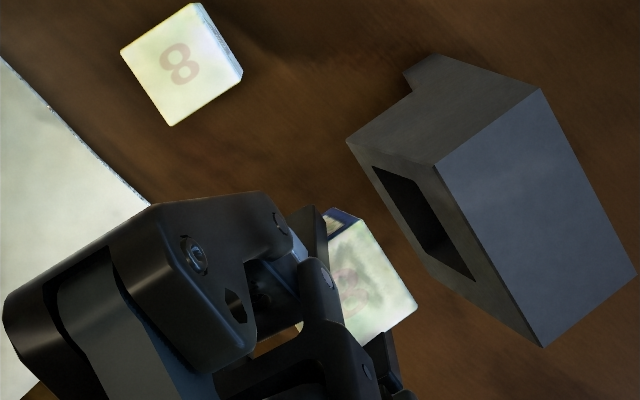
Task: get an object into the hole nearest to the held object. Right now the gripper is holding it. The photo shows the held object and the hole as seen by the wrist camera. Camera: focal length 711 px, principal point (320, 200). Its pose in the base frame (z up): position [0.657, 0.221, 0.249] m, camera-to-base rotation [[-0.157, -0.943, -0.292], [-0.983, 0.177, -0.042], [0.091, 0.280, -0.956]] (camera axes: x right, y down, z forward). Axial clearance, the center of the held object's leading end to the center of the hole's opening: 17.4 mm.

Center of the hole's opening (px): (420, 220)
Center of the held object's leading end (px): (374, 253)
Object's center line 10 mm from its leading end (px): (346, 274)
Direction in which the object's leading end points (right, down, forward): [0.81, -0.57, 0.13]
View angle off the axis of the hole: 77°
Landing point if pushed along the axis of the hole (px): (422, 218)
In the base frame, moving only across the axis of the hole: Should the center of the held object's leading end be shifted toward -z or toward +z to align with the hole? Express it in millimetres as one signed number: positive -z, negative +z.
3.4
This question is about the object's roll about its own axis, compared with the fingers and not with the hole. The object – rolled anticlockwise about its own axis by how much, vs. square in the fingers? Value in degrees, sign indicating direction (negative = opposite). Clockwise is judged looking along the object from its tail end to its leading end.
9
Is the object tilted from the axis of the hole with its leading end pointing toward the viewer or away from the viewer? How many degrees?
Away, 1°
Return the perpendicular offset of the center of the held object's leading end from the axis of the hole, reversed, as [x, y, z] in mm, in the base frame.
[-1.9, 0.0, -3.4]
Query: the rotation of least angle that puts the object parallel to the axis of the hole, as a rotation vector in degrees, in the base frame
[0, 0, 1]
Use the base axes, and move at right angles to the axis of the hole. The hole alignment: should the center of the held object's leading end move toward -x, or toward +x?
-x
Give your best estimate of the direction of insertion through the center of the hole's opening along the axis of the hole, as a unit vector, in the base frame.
[0.38, -0.90, -0.21]
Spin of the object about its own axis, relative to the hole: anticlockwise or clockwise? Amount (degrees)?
Anticlockwise, 5°
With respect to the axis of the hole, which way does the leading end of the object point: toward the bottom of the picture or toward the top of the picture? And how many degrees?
Down, 1°
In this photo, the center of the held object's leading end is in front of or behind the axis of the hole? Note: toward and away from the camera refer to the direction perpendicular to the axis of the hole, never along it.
In front
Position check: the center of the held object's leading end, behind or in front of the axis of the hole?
In front
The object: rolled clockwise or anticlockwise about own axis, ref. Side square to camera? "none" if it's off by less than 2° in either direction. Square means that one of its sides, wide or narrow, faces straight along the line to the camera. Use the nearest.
Clockwise
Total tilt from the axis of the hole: 1°
